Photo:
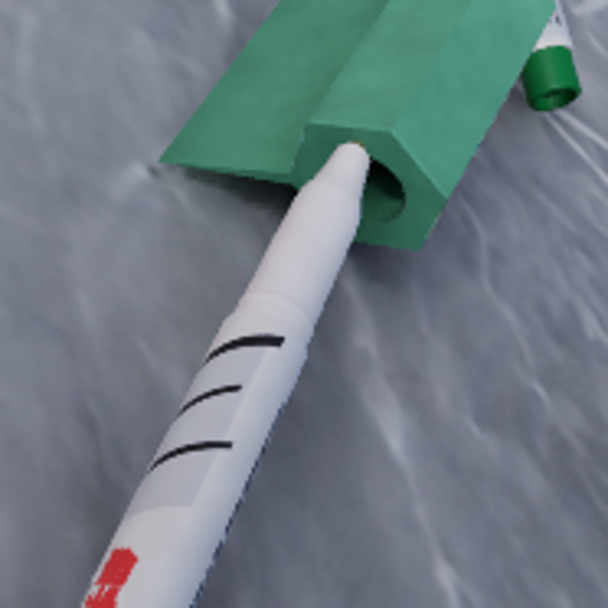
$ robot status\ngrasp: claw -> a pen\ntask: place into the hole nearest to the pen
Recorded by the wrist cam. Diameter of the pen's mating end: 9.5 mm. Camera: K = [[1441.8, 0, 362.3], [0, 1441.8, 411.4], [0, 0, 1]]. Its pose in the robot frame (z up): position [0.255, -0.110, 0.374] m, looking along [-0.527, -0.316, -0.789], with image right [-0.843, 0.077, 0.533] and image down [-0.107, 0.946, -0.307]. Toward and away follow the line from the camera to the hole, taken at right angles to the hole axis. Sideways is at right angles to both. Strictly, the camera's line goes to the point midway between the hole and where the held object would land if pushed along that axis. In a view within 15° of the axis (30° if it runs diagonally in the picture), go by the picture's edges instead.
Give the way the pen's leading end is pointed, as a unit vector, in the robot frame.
[-0.48, -0.88, -0.03]

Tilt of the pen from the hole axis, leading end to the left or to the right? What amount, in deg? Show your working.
Leading end at (359, 143)
50 mm back along its center line: (203, 468)
If it were straight, that would be at (164, 448)
The difference has a component of 43.6 px to the right
At about 9.79 px/mm, that's 43.6 / 9.79 = 4.5 mm
Its rear end leans asin(4.5 / 50) = 5° that way, so its leading end points to the left
Answer: Left, 5°

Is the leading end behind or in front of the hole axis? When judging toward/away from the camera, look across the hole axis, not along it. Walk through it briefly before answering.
Leading end at (359, 143), hole at (364, 188)
Gap along the axis ≈ 0.4 mm
Pushed straight in, it lands at (361, 140)
Its miss has a component of 37.9 px toward the viewer
Scale that way ≈ 5.45 px/mm
Offset = 37.9 / 5.45 = 7.0 mm
Answer: In front

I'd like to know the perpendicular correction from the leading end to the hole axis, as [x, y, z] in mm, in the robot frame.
[-4.1, 2.7, -6.0]

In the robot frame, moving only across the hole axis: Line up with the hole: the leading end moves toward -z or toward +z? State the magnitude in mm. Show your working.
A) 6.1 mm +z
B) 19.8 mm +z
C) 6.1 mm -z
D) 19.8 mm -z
Move to the right ≈ 3.5 mm, along [-0.82, 0.54, 0.22]
Move away from the viewer ≈ 7.0 mm, along [-0.18, 0.12, -0.98]
z: 3.5 × 0.22 + 7.0 × -0.98 = -6.1 mm
Answer: C

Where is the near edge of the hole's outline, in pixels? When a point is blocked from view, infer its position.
(381, 163)

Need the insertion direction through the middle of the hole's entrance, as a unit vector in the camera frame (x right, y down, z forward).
[0.40, -0.73, 0.55]

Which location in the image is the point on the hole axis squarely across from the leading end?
(363, 190)

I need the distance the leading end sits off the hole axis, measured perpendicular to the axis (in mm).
7.8 mm
